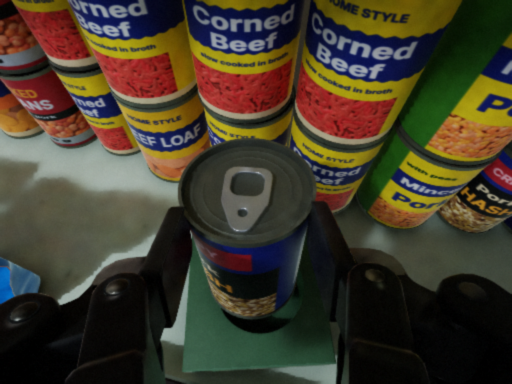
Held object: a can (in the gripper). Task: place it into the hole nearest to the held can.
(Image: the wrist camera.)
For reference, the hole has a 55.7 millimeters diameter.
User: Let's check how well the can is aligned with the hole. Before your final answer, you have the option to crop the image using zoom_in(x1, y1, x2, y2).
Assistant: zoom_in(170, 160, 390, 380)
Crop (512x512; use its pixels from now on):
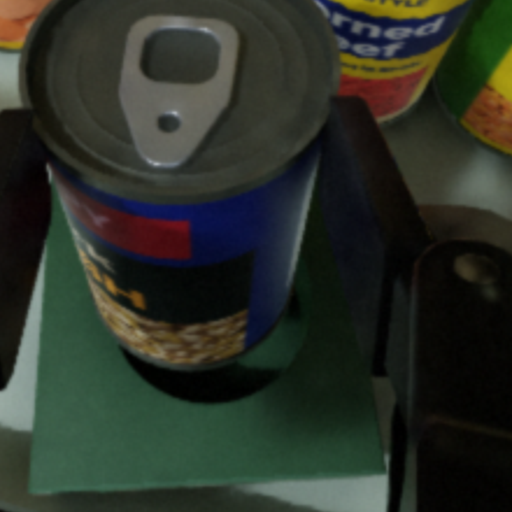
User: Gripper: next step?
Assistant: Tilt the can's tail end 8° toward the bottom of the picture, pivoting on its bottom. Move the can 4.5 mm to the right and 3.3 mm toward the bottom of the picture. Then push it straight in.
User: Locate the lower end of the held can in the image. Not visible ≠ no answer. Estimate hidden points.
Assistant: (191, 263)
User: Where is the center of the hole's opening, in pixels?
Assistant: (209, 291)
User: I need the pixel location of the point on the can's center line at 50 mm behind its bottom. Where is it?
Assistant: (185, 158)
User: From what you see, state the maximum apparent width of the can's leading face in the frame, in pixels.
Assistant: 207 px
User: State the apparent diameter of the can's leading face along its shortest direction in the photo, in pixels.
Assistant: 195 px
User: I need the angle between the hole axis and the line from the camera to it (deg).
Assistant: 14°
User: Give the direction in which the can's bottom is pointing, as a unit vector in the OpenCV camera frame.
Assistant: [0.02, 0.63, 0.77]
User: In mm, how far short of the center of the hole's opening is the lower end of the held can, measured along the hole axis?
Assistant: Unclear from nearly end-on: probably 2 to 23 mm. A look from the side would settle it.
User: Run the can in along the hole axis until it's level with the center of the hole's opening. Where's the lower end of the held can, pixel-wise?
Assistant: (192, 279)
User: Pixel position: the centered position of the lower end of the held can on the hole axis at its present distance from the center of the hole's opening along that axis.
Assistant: (209, 276)
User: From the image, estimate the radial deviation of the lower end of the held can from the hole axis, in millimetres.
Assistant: 5.6 mm
